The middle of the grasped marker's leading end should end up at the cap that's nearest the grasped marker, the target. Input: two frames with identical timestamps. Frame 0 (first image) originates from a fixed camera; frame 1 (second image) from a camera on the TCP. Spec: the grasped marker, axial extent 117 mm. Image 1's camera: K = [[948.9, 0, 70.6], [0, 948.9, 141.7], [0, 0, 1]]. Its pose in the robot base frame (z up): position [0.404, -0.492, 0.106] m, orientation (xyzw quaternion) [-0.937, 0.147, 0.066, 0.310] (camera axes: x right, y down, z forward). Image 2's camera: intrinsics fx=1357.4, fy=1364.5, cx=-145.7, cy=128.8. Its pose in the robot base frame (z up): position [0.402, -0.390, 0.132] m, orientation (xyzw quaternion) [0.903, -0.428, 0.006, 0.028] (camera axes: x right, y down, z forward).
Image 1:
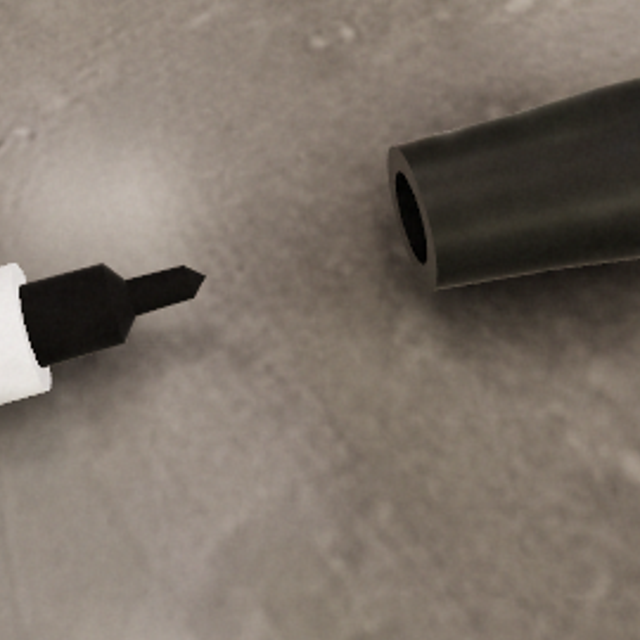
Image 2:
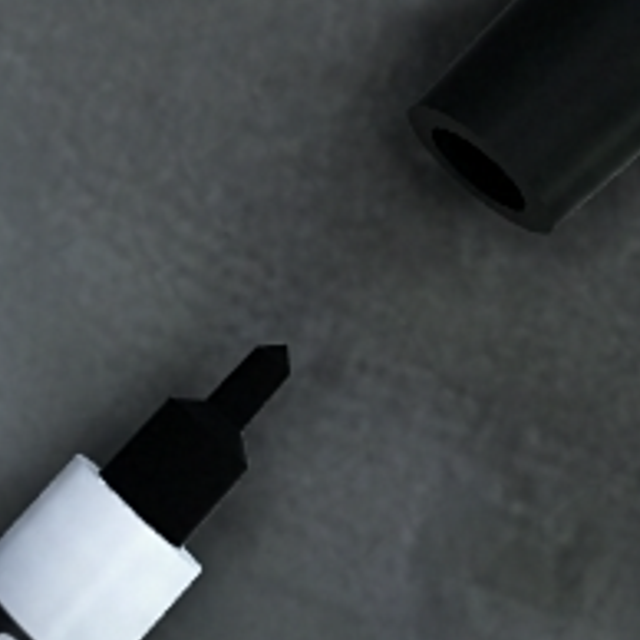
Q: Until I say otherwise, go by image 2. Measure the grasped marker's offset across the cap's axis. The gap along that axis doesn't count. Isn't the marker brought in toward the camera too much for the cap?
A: No
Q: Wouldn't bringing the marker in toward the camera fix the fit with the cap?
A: Yes
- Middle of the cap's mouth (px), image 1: (410, 217)
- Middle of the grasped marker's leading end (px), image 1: (206, 276)
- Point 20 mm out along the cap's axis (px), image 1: (232, 256)
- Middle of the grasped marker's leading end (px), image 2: (287, 344)
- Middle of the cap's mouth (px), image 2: (477, 169)
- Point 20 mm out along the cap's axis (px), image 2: (319, 319)
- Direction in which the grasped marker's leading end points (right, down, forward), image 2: [0.67, -0.74, -0.01]
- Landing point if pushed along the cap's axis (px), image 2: (470, 171)
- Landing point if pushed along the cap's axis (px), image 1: (411, 231)
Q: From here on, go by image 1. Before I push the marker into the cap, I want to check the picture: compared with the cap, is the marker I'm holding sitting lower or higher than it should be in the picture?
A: lower
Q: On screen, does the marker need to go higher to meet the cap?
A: Yes
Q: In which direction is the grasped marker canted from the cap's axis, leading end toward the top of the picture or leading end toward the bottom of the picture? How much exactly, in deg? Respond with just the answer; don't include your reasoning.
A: 3 degrees up
